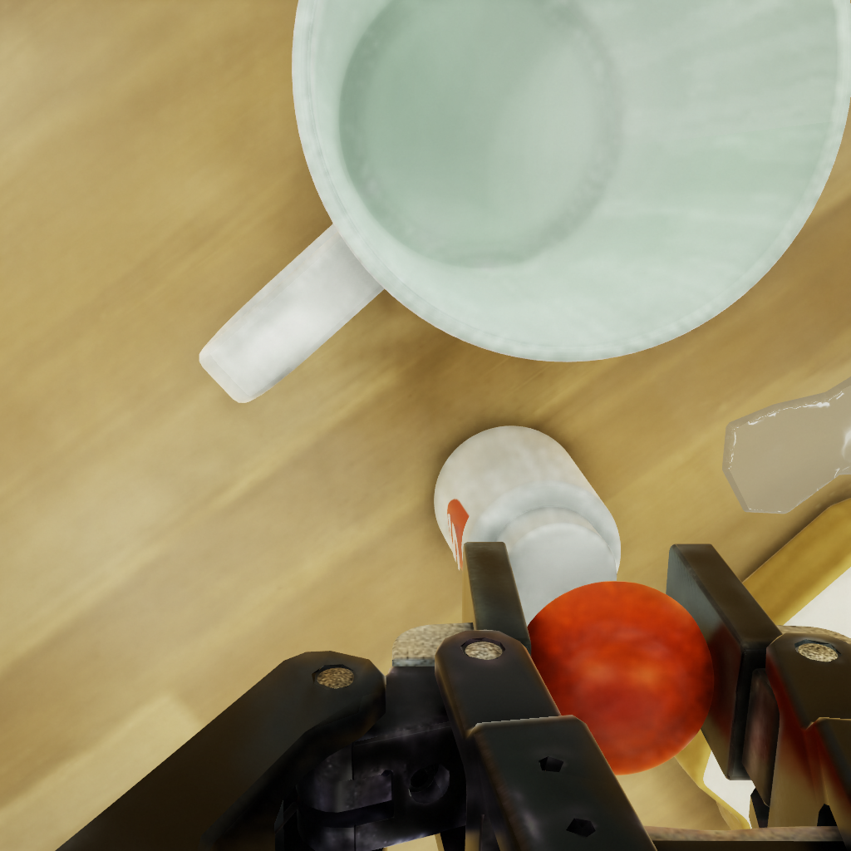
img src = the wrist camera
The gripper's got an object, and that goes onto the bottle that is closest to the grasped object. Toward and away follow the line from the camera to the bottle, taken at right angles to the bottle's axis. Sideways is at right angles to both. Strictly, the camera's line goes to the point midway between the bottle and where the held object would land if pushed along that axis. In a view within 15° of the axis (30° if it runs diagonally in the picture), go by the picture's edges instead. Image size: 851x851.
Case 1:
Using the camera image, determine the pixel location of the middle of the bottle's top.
[559, 581]

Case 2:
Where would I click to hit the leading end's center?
[608, 667]

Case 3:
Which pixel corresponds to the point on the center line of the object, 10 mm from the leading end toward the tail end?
[622, 704]

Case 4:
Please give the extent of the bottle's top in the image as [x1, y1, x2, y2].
[499, 523, 618, 636]

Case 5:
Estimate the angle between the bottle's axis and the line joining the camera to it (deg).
26.6 degrees

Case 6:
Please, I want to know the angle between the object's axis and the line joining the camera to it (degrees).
32.5 degrees

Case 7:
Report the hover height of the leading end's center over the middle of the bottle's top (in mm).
29.0 mm

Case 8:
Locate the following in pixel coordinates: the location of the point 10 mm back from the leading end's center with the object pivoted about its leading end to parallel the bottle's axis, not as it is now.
[629, 700]

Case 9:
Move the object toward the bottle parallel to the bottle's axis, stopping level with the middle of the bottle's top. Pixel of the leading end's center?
[562, 591]

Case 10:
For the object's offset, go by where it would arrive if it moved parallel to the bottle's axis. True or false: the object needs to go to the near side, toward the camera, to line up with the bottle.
True

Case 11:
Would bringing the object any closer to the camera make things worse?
No

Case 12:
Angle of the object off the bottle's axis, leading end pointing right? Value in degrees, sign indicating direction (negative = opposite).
5.9

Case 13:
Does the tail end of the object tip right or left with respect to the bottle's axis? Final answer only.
left

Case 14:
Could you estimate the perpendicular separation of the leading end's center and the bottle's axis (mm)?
2.2 mm
